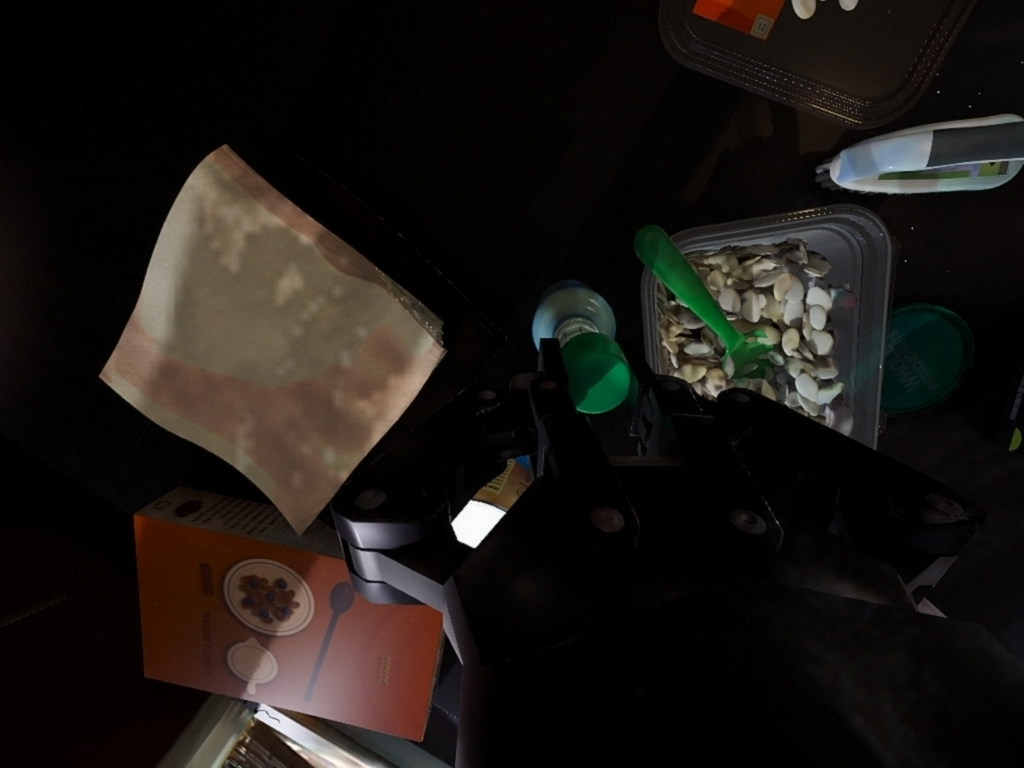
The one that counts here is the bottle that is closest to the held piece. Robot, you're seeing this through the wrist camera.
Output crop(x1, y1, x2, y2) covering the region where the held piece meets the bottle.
crop(520, 290, 640, 410)
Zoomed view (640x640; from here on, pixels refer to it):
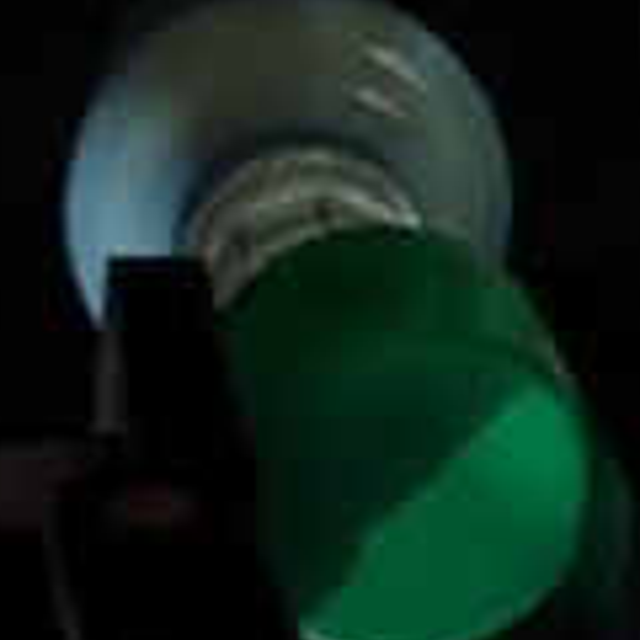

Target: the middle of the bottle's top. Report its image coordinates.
(324, 348)

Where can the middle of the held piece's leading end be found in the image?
(366, 385)

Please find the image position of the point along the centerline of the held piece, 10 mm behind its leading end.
(389, 446)

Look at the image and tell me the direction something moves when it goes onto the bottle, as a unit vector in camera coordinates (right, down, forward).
[0.09, -0.29, 0.95]

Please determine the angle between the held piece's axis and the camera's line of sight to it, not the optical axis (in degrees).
27 degrees

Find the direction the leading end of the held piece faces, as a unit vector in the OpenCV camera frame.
[0.00, -0.47, 0.88]

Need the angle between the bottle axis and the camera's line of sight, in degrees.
13 degrees

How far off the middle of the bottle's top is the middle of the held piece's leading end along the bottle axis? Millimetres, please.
Unclear from nearly end-on: probably 6 to 25 mm. A side view would settle it.

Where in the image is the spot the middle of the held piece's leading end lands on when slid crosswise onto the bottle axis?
(338, 397)

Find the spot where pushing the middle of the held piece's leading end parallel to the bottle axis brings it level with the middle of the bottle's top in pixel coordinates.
(349, 336)

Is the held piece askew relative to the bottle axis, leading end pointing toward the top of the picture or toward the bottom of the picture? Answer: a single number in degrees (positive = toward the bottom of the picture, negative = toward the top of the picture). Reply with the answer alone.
-11

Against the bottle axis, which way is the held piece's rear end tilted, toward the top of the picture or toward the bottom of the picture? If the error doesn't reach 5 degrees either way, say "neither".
down

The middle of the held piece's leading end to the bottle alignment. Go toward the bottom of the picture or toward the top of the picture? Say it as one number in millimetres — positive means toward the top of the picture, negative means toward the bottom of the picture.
-1

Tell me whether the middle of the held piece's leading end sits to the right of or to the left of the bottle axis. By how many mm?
right, 2 mm

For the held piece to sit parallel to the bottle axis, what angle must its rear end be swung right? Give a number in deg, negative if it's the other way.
-5

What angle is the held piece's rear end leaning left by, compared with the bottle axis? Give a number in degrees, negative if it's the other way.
-5
